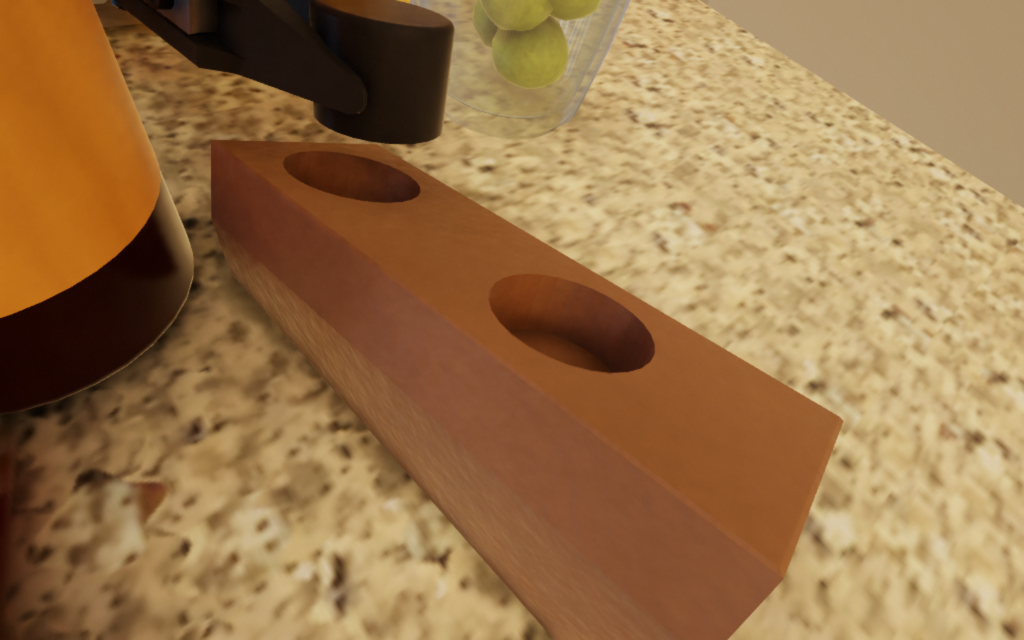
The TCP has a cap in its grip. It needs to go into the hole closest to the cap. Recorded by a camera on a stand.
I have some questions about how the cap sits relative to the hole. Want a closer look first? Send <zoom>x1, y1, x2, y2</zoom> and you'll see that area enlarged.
<zoom>150, 0, 460, 310</zoom>
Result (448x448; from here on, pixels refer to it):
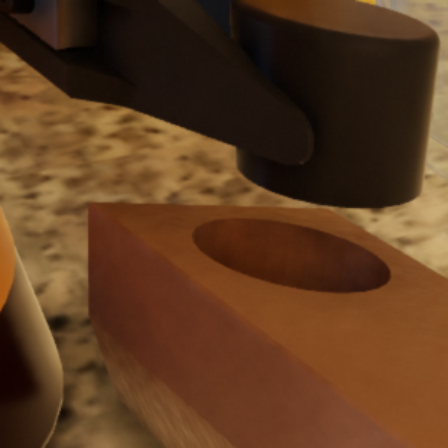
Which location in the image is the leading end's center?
(332, 172)
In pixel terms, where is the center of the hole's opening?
(296, 253)
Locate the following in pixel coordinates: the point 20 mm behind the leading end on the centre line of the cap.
(338, 41)
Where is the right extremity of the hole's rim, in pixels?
(391, 273)
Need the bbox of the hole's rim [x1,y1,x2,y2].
[192, 218, 390, 293]
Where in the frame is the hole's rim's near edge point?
(289, 287)
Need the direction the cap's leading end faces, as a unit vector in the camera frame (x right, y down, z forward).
[-0.20, 0.77, 0.61]
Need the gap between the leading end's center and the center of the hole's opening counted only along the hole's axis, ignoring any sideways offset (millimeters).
14 mm
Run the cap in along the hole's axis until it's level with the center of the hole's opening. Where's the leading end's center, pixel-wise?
(320, 251)
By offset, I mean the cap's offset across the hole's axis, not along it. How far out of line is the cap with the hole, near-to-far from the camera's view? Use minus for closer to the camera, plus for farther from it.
+4 mm
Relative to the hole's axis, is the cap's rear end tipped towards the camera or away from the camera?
towards
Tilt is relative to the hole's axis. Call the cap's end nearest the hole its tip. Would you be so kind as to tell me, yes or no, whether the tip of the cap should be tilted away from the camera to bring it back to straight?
No
